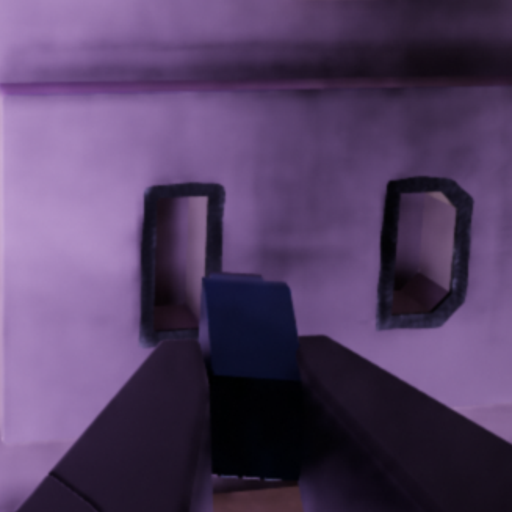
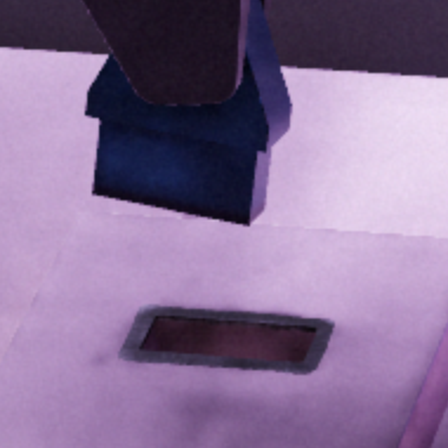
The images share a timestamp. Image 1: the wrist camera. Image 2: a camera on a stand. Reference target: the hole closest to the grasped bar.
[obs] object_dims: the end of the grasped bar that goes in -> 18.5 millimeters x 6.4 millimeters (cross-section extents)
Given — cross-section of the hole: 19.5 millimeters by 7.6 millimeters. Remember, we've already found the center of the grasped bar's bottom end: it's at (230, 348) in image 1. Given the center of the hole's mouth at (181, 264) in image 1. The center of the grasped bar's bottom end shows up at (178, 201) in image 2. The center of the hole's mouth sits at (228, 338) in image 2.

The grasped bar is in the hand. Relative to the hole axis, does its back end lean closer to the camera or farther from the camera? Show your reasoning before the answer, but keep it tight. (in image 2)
If it were straight, the grasped bar would be seen about 59° from end-on
It's seen about 70° from end-on
Its back end leans 70 - 59 = 11° farther from the camera, so its leading end points closer to the camera
So: Farther
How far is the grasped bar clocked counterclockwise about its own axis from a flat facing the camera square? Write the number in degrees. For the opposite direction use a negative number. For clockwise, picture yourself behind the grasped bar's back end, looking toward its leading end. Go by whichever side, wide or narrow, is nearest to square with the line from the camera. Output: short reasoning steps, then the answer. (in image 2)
Across its leading end, its midline runs from (100, 186) to (256, 217)
Square to the camera, that would run from (96, 192) to (260, 210)
So it's rolled about 15° clockwise
So: -15
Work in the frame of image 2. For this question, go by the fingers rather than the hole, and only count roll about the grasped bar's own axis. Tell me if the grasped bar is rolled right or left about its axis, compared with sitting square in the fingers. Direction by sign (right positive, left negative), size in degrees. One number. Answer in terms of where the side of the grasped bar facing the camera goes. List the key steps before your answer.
Across its leading end, its midline runs from (100, 186) to (256, 217)
Square in the fingers, that would run from (98, 188) to (258, 215)
So it's rolled about 6° left
So: -6
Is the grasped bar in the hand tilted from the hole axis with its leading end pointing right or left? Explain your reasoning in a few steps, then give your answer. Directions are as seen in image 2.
Leading end at (178, 201)
10 mm back along its center line: (187, 118)
If it were straight, that would be at (171, 125)
The difference has a component of 16.9 px right
At about 8.97 px/mm, that's 16.9 / 8.97 = 1.9 mm
Its back end leans asin(1.9 / 10) = 11° that way, so its leading end points left
So: Left
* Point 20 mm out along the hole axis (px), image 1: (228, 320)
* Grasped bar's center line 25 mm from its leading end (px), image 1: (255, 425)
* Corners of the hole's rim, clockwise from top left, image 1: (156, 197), (209, 195), (204, 329), (152, 332)
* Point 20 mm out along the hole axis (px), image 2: (215, 189)
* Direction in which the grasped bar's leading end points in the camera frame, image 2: [-0.13, 0.94, 0.30]
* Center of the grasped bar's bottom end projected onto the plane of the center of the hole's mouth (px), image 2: (191, 340)
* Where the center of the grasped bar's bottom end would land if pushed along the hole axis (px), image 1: (186, 293)
